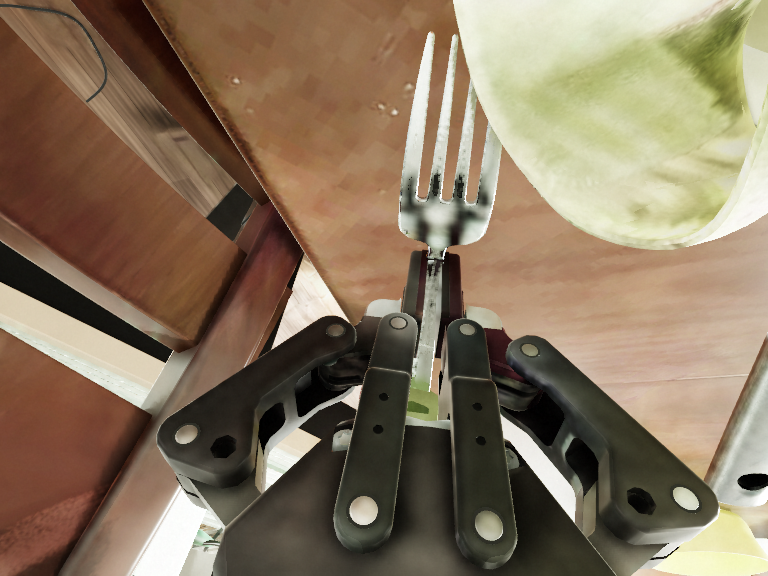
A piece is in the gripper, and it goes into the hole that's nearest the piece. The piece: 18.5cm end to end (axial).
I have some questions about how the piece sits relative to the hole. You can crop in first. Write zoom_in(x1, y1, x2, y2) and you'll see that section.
zoom_in(330, 320, 470, 460)
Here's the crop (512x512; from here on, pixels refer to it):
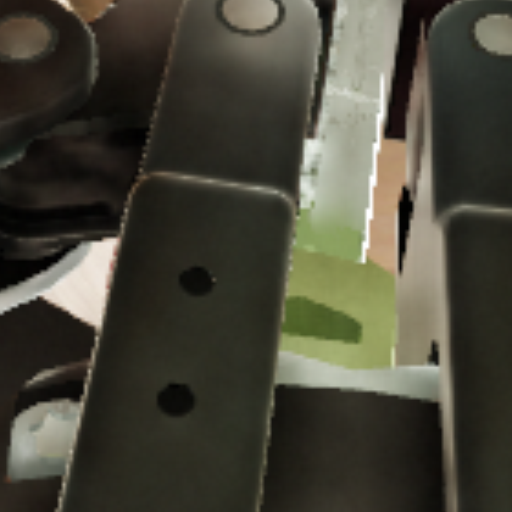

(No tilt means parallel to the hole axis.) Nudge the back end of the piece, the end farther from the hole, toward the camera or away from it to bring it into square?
Away from it

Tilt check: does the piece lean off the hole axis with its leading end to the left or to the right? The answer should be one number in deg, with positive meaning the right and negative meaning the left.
-1

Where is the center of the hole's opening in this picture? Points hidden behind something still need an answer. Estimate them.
(297, 315)

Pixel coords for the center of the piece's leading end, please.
(306, 249)

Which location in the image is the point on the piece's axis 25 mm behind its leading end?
(318, 175)

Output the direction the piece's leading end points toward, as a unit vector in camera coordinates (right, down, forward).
[-0.01, 0.60, 0.80]

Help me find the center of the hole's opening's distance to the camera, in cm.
27.7 cm

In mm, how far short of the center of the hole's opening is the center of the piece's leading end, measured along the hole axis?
22.5 mm

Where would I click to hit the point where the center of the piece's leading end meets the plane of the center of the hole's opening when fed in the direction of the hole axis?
(298, 315)

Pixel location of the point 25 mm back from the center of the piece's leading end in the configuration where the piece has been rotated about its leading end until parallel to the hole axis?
(317, 164)

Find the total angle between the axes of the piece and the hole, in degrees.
4
